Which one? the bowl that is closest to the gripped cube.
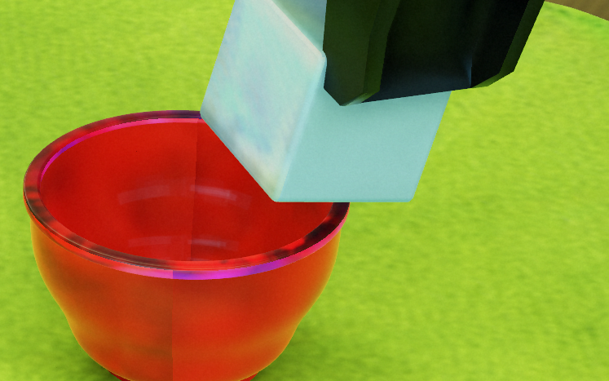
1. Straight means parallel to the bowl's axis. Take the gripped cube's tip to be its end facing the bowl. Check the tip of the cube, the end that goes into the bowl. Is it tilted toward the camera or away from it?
Toward the camera
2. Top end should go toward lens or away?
toward
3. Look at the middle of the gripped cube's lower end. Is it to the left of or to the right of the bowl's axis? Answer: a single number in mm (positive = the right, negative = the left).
16.5
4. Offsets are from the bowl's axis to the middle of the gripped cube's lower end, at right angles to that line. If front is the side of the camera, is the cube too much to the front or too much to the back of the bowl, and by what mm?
Too much to the front, 6.6 mm.
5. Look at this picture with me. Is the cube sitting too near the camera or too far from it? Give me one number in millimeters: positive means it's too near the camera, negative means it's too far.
+6.6 mm
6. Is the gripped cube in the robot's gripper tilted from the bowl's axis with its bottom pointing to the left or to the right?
Left
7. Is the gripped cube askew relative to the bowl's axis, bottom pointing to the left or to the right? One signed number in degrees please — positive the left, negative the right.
14
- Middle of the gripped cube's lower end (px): (303, 160)
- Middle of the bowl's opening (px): (186, 185)
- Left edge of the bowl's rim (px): (39, 178)
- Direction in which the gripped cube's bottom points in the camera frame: [-0.26, 0.84, 0.47]
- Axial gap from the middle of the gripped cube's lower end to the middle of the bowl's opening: 8.6 mm
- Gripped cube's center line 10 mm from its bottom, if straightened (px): (307, 97)
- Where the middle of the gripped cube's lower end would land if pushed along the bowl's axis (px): (300, 213)
